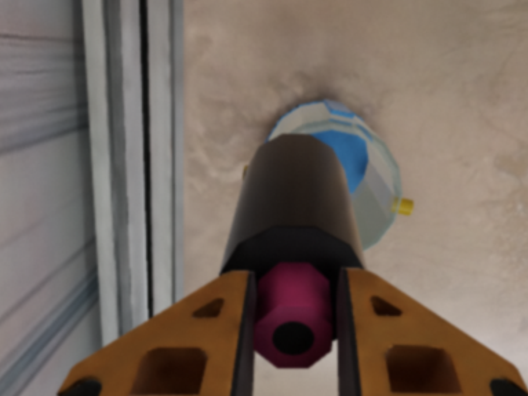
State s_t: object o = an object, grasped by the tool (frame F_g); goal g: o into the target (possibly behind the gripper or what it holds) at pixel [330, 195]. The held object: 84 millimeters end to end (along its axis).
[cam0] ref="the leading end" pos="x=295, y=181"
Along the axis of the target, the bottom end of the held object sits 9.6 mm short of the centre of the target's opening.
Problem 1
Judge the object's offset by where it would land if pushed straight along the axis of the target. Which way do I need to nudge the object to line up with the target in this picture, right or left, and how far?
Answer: Right, 12.1 mm
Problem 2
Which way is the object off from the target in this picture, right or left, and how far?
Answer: Left, 12.1 mm
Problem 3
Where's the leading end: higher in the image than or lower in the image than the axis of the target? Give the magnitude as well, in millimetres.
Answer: higher, 7.5 mm
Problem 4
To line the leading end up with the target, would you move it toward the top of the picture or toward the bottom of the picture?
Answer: down
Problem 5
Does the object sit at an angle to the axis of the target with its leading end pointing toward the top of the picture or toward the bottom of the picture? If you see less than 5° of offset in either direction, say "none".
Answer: up
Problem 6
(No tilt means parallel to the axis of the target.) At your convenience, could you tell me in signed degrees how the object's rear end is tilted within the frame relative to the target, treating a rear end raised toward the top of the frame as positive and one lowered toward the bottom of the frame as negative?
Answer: -8°
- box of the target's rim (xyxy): [264, 130, 393, 256]
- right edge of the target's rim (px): x=394, y=195
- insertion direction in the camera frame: [-0.03, -0.32, 0.95]
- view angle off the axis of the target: 15°
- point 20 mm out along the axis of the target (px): x=333, y=211
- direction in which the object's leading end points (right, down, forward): [-0.03, -0.45, 0.89]
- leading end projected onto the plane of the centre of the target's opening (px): x=295, y=175
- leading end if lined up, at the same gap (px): x=331, y=202
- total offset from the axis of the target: 14.3 mm
